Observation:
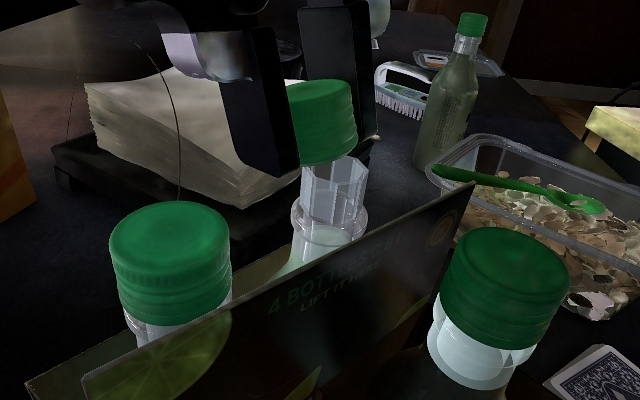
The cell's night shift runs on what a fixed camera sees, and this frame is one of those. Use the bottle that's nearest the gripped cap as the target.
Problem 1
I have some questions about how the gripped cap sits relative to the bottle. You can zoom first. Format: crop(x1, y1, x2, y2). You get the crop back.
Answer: crop(190, 40, 410, 260)
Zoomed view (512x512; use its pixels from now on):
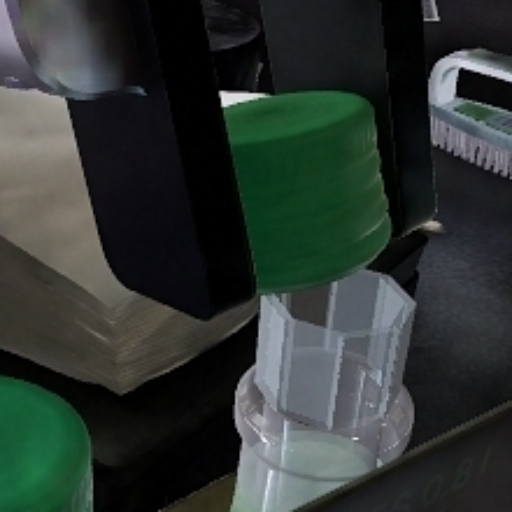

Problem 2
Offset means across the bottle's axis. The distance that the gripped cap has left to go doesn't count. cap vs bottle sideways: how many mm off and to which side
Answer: 6.5 mm, left

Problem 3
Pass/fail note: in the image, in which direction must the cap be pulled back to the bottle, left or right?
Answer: Right

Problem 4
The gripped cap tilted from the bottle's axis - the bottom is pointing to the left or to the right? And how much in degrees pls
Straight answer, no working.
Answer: Right, 15 degrees

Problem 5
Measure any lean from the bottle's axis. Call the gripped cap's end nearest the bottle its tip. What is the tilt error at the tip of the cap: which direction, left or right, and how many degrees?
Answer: Right, 15°

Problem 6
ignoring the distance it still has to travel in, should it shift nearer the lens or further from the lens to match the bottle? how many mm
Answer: further from the lens, 1.8 mm

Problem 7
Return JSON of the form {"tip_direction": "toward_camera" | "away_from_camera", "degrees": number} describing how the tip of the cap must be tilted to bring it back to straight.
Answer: {"tip_direction": "away_from_camera", "degrees": 6}

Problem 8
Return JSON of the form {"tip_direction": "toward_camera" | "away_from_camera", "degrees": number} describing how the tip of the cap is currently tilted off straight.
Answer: {"tip_direction": "toward_camera", "degrees": 6}

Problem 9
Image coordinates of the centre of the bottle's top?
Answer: x=338, y=297

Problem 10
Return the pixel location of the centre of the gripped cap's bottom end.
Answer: x=292, y=257

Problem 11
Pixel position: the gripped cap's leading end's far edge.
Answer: x=300, y=223

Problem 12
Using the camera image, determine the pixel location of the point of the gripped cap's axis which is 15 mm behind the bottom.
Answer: x=271, y=140

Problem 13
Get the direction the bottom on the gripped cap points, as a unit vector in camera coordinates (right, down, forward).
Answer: [0.16, 0.87, 0.46]

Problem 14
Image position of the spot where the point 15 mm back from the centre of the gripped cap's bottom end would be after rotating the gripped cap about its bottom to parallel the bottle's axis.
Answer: x=303, y=143

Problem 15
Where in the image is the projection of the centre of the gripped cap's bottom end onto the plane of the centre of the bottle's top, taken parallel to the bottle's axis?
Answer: x=288, y=298

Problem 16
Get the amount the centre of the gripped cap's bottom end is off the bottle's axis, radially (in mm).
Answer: 6.8 mm
